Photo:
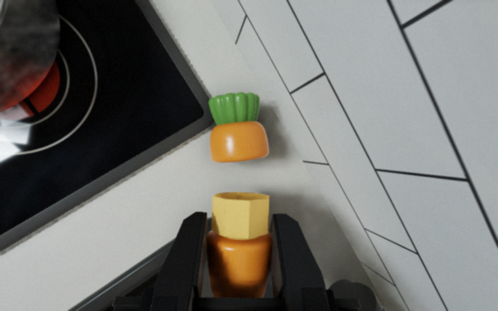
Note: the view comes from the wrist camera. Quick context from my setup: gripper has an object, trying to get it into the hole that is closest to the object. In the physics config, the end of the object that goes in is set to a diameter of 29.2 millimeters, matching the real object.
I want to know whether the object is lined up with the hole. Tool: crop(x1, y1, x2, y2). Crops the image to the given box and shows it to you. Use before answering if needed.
crop(140, 111, 340, 311)
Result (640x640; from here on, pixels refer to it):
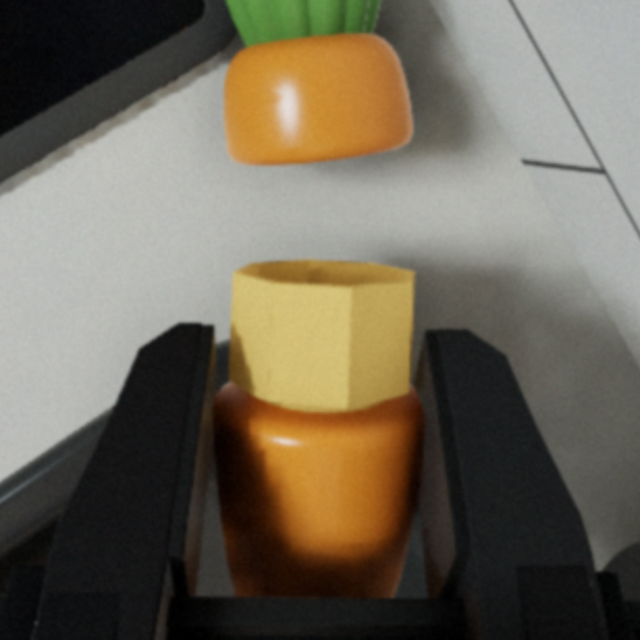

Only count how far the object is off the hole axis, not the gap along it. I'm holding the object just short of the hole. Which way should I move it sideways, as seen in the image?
Right.

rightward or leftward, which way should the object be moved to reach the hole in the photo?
rightward

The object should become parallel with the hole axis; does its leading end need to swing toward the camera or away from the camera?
toward

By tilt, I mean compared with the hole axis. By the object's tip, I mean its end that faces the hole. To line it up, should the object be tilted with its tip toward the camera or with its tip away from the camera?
Tilt it 5° with its tip toward the camera.

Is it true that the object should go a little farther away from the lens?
Yes

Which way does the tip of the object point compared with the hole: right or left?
Right

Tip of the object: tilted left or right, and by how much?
Right by 9°
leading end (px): [326, 271]
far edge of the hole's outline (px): [321, 148]
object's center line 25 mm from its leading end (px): [321, 420]
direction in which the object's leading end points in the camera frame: [0.04, -1.00, 0.03]
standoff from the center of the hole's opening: 18.0 mm
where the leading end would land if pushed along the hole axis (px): [314, 166]
